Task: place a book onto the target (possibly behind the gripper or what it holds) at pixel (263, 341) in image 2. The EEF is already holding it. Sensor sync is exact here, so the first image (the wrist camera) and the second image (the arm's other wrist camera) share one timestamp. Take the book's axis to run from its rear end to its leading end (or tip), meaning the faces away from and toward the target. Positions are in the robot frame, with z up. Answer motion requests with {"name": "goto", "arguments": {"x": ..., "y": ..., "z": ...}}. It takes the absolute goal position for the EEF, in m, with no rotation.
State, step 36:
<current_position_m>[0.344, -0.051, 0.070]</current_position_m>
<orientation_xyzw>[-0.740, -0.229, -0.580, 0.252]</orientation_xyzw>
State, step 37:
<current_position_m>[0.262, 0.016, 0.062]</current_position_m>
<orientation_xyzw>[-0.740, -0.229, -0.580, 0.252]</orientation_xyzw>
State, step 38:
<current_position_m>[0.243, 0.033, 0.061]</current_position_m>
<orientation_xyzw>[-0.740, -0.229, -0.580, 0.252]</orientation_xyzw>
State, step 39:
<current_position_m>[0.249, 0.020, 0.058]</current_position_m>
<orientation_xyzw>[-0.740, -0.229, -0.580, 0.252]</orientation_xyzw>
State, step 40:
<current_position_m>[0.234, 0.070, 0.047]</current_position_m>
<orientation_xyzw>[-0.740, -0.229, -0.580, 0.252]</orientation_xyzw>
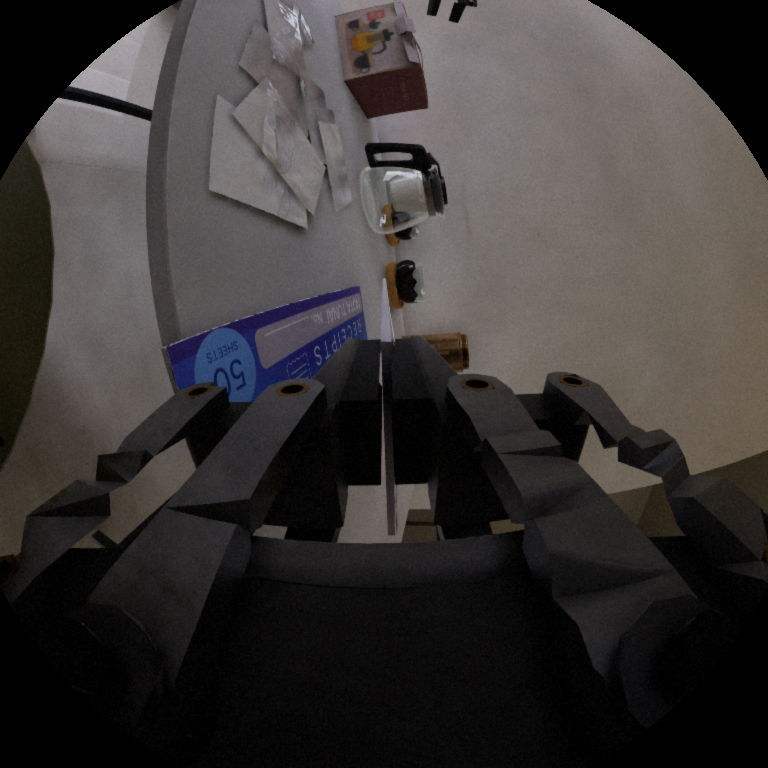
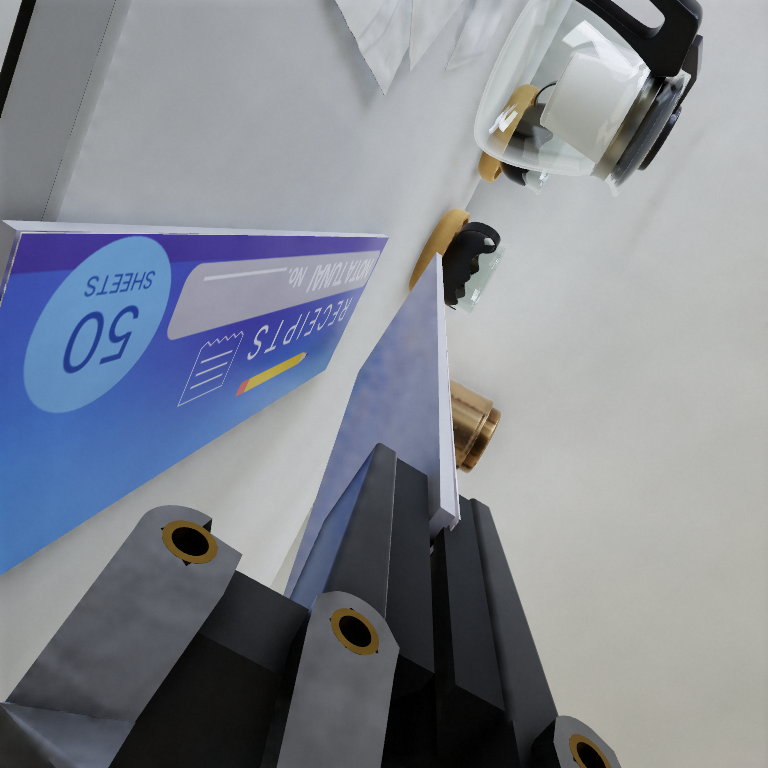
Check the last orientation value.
[-0.740, -0.229, -0.580, 0.252]
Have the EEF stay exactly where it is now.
{"name": "goto", "arguments": {"x": 0.234, "y": 0.070, "z": 0.047}}
